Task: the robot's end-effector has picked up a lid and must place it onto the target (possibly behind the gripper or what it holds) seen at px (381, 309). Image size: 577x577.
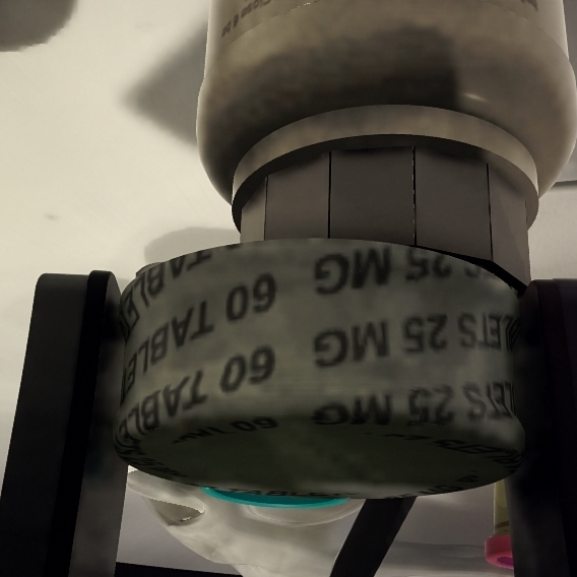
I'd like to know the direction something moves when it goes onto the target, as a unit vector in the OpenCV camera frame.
[0.08, -0.91, 0.41]
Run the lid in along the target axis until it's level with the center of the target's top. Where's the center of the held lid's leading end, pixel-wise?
(315, 250)
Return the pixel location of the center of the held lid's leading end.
(313, 318)
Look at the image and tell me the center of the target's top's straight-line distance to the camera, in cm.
11.7 cm
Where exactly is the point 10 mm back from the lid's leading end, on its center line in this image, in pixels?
(312, 415)
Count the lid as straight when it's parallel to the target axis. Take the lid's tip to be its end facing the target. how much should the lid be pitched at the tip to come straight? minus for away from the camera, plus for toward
-3°
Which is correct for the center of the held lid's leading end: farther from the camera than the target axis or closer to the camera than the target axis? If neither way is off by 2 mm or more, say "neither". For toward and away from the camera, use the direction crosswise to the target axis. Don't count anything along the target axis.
Closer
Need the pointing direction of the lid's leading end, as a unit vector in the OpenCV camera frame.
[0.06, -0.93, 0.36]
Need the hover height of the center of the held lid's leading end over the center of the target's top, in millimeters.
7.7
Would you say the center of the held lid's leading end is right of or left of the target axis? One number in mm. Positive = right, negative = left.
-7.2
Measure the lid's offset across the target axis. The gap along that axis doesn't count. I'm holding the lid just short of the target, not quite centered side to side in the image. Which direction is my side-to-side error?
Leftward.
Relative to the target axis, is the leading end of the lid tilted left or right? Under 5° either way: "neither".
neither
